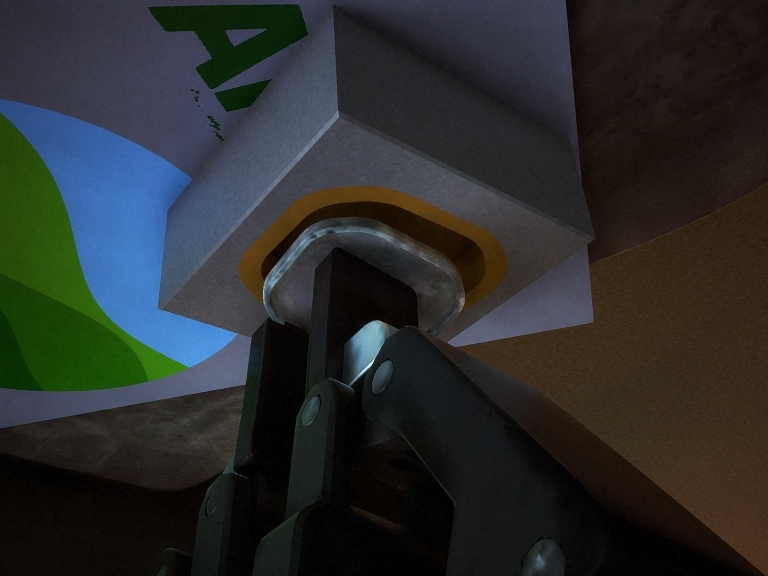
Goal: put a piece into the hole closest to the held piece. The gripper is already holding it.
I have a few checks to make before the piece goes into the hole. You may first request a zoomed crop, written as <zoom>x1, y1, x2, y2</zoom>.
<zoom>130, 20, 550, 440</zoom>
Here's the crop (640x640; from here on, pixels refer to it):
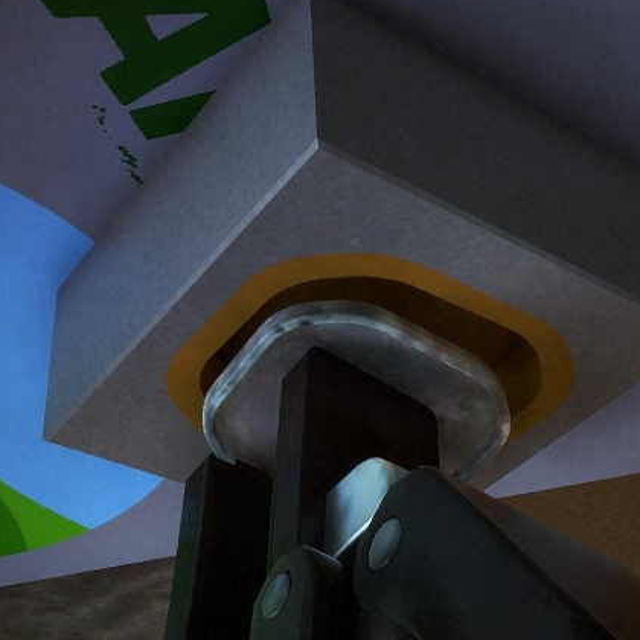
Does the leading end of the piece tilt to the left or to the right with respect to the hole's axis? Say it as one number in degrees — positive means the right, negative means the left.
-1
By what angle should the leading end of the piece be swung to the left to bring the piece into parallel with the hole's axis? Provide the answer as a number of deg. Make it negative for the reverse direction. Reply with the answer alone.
-1
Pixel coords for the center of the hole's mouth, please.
(373, 384)
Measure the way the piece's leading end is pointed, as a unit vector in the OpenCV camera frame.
[-0.08, -0.68, 0.73]
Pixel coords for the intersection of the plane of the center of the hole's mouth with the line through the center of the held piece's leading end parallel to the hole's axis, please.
(355, 384)
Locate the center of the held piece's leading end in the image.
(357, 410)
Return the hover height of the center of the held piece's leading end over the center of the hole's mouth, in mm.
4 mm
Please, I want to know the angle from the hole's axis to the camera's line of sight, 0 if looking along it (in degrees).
54 deg
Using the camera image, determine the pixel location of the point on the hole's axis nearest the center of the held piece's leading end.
(375, 410)
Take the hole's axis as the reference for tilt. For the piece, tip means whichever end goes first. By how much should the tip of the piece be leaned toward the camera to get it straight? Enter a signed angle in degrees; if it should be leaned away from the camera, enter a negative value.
12°
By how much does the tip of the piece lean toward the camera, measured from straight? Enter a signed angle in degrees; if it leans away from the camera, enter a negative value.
-12°
